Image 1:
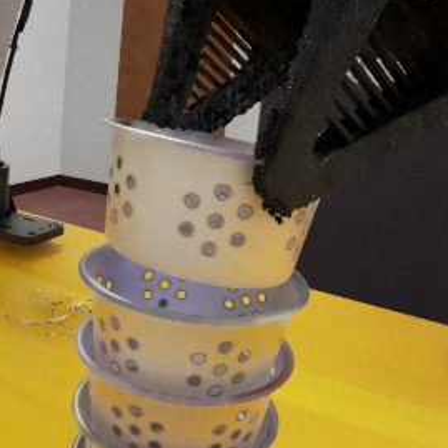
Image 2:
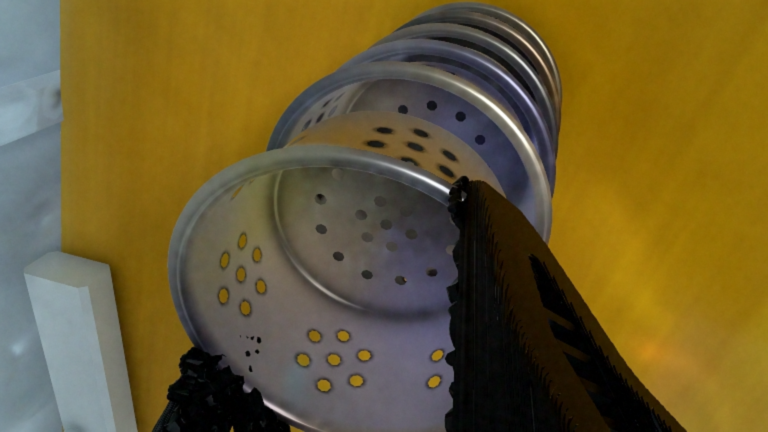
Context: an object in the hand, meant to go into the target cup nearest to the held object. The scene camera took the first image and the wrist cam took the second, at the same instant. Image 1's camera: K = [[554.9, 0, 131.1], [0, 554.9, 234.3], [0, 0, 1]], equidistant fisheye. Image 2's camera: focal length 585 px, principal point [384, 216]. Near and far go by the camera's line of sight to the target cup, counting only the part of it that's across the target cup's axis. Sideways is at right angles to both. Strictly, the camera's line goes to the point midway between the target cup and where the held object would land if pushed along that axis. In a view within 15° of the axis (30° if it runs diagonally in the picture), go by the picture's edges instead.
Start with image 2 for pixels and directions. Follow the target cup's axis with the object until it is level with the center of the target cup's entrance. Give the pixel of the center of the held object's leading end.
[392, 213]
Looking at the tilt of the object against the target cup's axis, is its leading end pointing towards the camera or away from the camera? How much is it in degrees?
towards, 2.9°
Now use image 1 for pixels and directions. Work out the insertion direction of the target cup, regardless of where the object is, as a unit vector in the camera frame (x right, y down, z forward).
[-0.08, 0.95, 0.29]
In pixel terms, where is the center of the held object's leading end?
[197, 255]
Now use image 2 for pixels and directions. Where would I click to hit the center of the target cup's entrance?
[396, 213]
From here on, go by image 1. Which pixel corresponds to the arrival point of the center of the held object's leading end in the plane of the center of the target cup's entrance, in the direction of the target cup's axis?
[195, 271]
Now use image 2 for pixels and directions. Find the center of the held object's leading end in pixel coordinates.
[386, 223]
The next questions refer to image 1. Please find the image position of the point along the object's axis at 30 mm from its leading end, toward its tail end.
[218, 161]
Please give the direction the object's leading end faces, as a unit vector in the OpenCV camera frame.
[-0.19, 0.95, 0.25]
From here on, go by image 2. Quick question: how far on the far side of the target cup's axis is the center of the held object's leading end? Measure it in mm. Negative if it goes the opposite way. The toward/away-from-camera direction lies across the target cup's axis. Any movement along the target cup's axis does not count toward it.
1
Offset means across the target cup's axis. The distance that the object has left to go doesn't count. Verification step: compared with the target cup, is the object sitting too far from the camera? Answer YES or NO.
YES
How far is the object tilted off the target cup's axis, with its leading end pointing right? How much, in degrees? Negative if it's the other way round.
-5.8
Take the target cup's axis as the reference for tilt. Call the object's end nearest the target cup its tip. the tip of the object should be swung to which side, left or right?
right
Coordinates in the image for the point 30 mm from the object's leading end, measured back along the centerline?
[354, 304]
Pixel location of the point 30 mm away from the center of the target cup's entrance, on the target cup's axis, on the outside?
[358, 277]
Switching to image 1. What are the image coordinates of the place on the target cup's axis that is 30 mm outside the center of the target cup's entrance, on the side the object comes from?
[206, 177]
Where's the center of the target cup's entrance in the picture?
[195, 270]
